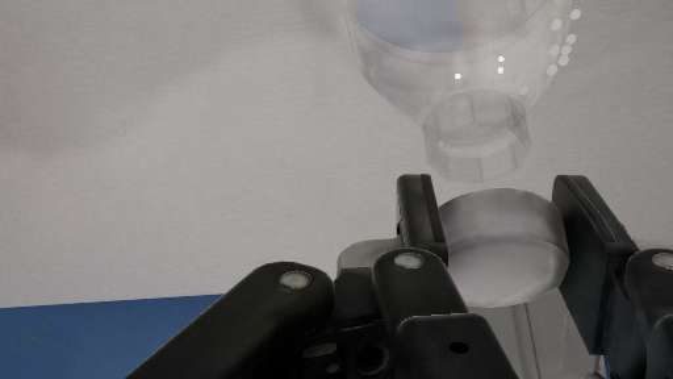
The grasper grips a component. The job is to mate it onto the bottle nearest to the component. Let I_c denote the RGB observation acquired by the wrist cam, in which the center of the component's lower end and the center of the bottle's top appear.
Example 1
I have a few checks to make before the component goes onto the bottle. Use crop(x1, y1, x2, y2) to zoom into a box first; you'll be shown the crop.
crop(370, 90, 610, 330)
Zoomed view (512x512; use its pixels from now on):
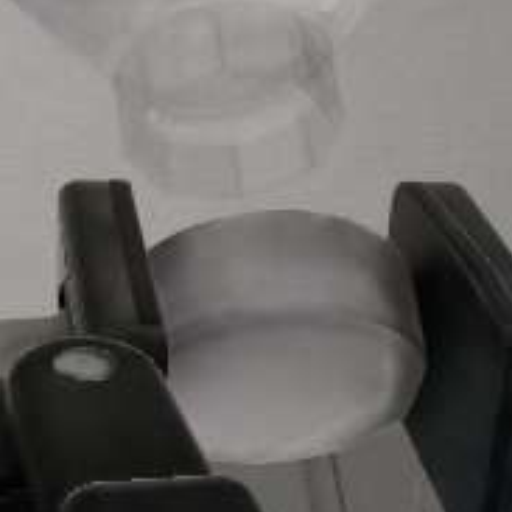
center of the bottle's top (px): [232, 138]
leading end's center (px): [260, 292]
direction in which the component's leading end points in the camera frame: [0.01, -0.80, 0.60]
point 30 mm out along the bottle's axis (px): [269, 374]
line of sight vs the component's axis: 57°
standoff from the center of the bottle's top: 21.9 mm
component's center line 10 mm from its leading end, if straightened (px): [273, 378]

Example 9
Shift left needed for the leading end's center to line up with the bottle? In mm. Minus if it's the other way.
0.3

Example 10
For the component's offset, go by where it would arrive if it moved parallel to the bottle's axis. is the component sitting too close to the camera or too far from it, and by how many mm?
too close to the camera, 2.6 mm

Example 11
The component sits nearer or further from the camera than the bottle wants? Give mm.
Nearer, 2.6 mm.

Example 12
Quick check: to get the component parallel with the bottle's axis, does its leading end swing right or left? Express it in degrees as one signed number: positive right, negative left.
-1
